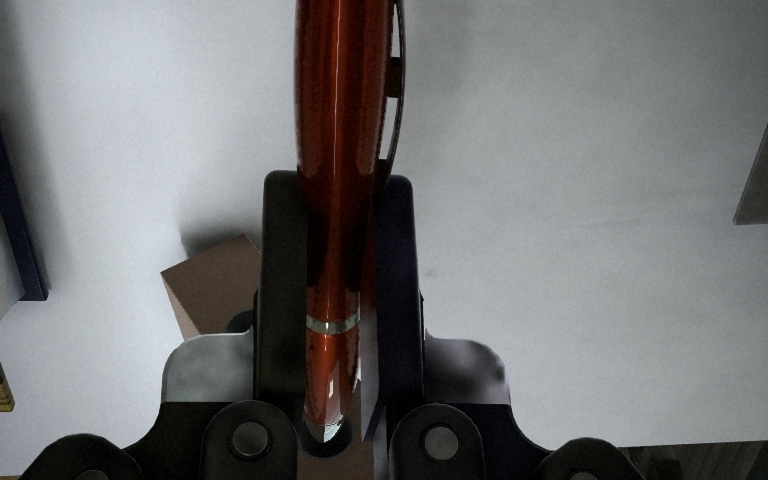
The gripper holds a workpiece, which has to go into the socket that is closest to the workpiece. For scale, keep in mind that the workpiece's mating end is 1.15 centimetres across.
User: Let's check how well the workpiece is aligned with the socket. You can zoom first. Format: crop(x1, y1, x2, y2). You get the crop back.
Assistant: crop(240, 260, 460, 480)
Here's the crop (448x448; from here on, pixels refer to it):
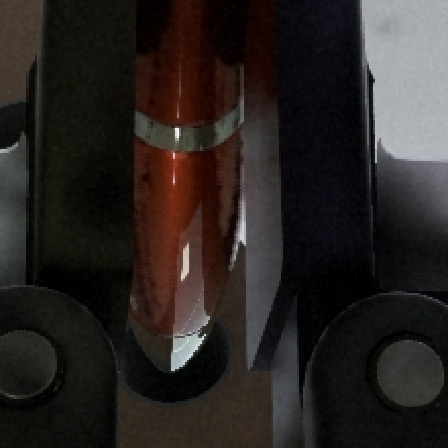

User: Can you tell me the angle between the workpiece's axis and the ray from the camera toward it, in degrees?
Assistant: 25°

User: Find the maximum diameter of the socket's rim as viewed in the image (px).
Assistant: 112 px

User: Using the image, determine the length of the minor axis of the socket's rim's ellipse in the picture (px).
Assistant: 94 px

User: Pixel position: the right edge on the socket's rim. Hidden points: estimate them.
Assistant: [229, 341]

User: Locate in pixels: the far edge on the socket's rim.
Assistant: [164, 307]

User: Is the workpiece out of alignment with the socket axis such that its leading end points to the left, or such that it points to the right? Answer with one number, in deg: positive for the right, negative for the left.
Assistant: -6

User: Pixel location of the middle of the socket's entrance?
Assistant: [173, 353]

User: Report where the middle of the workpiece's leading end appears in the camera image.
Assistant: [170, 357]

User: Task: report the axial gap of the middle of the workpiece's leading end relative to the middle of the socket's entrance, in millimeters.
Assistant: 3.1 mm

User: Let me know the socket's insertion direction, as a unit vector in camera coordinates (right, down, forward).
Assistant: [0.07, 0.71, 0.70]

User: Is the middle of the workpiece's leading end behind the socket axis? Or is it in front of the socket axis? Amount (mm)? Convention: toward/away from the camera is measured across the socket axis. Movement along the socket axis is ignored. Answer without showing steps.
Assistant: in front, 2.5 mm

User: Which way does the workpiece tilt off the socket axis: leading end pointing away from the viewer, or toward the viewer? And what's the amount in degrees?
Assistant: away, 9°

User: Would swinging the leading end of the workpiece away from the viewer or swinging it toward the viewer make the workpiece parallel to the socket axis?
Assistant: toward

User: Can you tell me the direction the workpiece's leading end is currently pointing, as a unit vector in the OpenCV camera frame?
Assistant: [-0.07, 0.61, 0.79]

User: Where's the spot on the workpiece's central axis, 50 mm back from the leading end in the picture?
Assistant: [178, 113]
